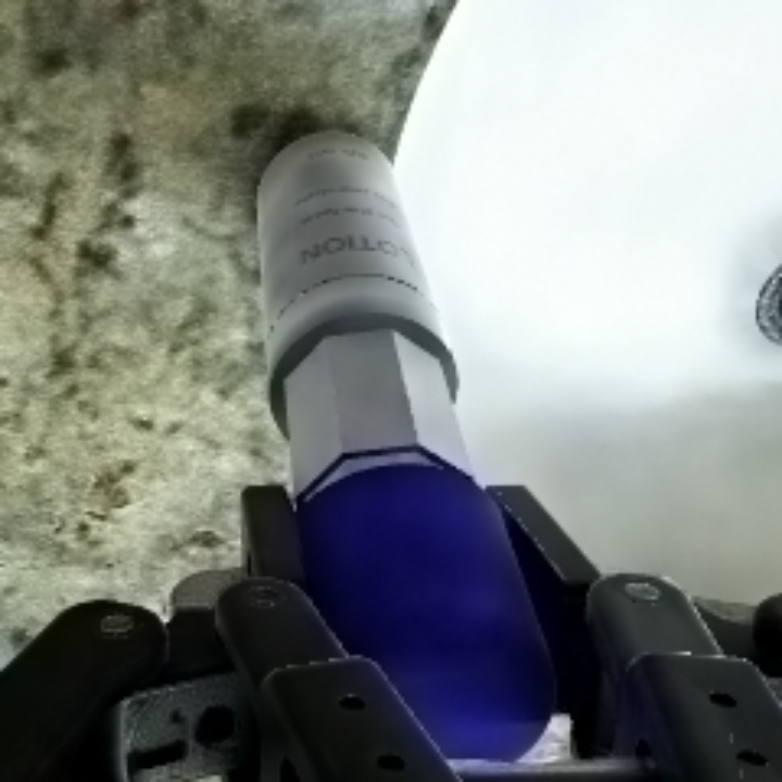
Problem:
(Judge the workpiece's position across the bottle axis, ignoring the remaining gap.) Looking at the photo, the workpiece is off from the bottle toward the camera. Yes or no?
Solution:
No
